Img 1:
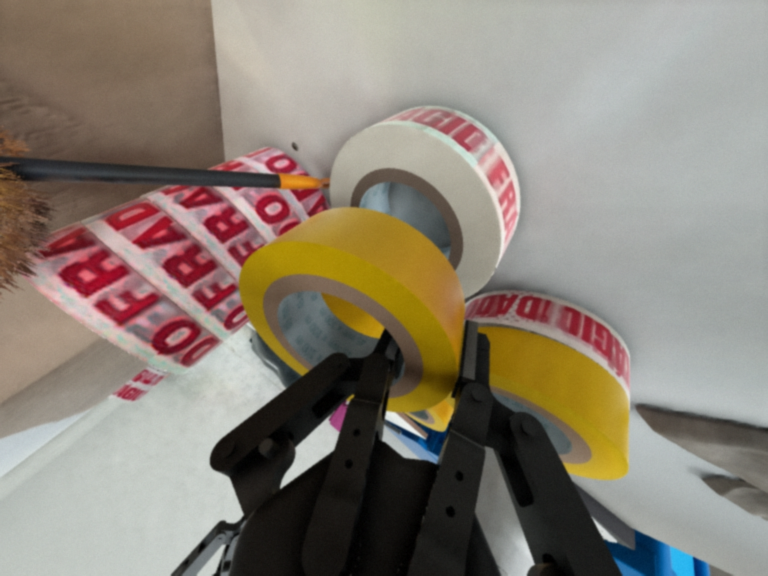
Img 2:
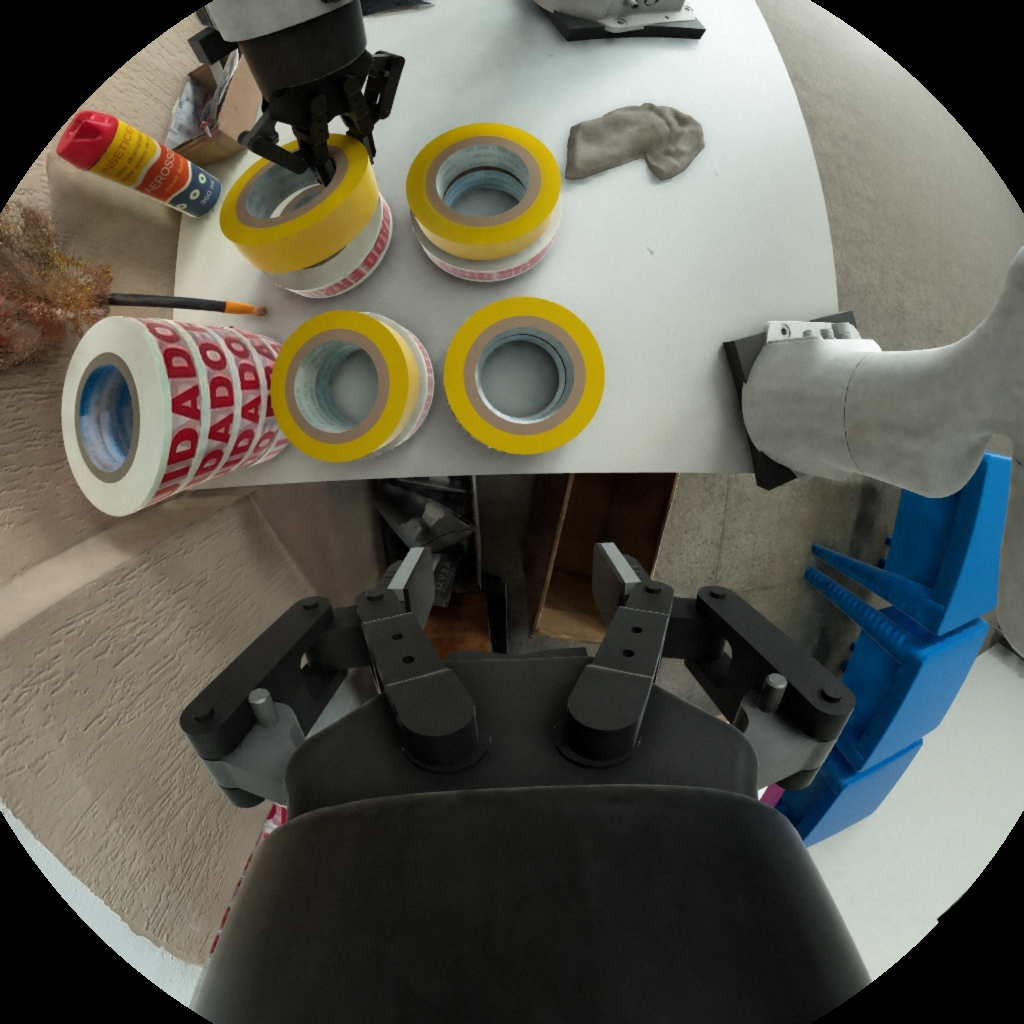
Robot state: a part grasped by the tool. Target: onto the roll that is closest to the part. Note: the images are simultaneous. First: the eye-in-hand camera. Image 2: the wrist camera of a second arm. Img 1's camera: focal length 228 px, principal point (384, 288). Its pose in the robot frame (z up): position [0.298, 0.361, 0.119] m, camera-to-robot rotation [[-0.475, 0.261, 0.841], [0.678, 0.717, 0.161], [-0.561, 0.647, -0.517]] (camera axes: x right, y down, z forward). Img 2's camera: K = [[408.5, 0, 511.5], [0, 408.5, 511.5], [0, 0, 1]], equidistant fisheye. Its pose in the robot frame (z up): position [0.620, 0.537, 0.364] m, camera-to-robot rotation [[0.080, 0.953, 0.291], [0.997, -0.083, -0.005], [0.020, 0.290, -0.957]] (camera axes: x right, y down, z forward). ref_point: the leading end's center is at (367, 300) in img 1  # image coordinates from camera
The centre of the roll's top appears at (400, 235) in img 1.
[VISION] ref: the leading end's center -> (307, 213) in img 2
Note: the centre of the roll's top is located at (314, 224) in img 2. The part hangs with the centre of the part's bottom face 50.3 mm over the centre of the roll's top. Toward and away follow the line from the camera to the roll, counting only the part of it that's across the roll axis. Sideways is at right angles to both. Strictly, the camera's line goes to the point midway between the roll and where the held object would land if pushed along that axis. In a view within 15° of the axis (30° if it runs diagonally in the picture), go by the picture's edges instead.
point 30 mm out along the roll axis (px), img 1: (377, 259)
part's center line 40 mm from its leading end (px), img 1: (339, 344)
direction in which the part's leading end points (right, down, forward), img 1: [0.35, -0.59, 0.73]
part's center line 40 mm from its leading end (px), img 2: (290, 184)
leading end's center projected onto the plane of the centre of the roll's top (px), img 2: (329, 231)
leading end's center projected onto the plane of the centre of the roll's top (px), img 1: (404, 258)
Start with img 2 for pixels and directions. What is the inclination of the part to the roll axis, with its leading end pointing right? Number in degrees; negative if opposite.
-14
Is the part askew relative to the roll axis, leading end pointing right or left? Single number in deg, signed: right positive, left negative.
-14
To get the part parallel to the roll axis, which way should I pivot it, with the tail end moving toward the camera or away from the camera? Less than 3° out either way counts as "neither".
toward
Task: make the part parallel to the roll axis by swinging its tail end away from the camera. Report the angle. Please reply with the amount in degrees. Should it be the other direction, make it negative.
-11
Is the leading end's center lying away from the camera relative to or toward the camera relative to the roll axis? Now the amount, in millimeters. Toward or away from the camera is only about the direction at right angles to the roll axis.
toward, 20 mm
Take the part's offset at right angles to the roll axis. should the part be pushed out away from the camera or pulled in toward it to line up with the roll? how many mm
pushed out away from the camera, 20 mm
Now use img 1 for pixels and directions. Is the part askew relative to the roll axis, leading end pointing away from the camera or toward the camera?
away
